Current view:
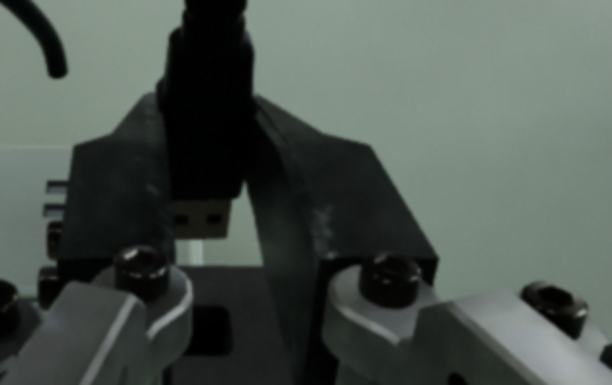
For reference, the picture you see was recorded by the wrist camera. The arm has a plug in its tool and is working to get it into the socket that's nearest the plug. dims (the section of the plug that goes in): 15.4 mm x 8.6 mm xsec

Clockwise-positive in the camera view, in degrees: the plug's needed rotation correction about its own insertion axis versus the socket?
2.9°
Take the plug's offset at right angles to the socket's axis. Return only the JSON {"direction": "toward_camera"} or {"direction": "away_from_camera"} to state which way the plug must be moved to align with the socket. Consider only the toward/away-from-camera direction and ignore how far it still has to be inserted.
{"direction": "toward_camera"}
